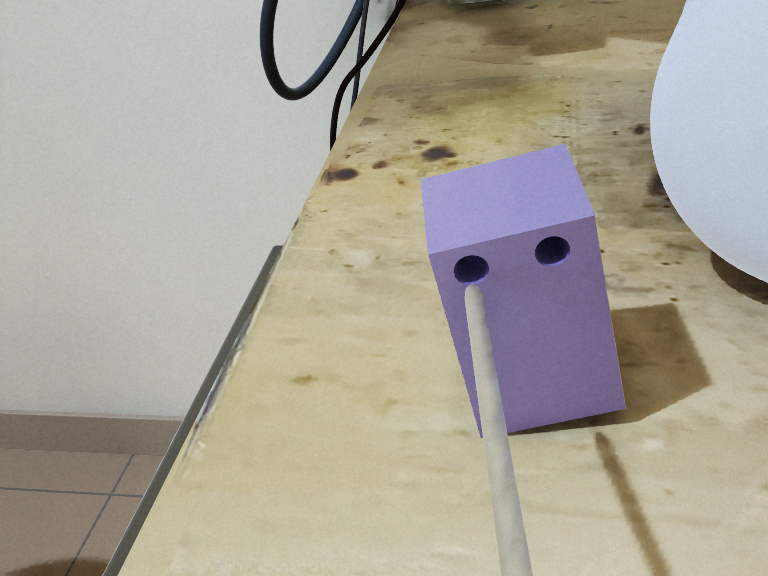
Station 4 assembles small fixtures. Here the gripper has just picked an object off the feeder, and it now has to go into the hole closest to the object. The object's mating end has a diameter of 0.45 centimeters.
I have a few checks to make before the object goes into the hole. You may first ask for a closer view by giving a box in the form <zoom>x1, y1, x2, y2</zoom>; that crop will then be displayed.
<zoom>370, 140, 570, 340</zoom>
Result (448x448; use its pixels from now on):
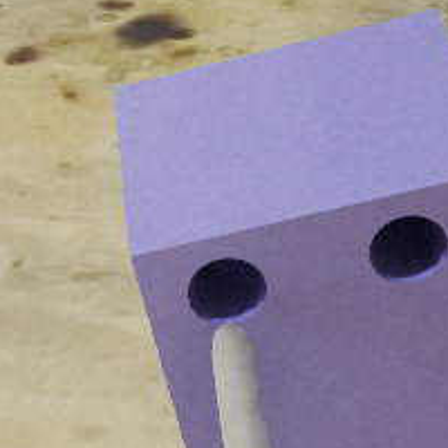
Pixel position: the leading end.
[228, 327]
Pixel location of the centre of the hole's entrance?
[227, 291]
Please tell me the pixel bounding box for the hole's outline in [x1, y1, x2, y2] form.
[187, 257, 267, 325]
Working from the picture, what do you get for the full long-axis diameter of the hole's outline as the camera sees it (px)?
80 px
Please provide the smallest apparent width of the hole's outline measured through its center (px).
66 px
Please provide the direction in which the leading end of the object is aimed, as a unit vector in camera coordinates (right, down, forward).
[0.03, -0.37, 0.93]
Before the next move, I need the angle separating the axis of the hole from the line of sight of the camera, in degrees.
33°
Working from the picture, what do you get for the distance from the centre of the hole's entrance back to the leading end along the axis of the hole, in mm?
14.5 mm
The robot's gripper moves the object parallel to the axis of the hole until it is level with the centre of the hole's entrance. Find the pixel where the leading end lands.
[217, 260]
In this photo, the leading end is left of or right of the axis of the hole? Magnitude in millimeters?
Left, 0.6 mm
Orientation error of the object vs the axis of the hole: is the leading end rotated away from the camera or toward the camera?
Away
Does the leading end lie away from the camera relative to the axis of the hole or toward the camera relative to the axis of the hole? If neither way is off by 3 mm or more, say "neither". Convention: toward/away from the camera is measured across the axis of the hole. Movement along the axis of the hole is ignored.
Toward
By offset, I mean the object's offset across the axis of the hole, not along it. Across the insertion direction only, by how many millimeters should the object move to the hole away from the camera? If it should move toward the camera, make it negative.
+4.6 mm
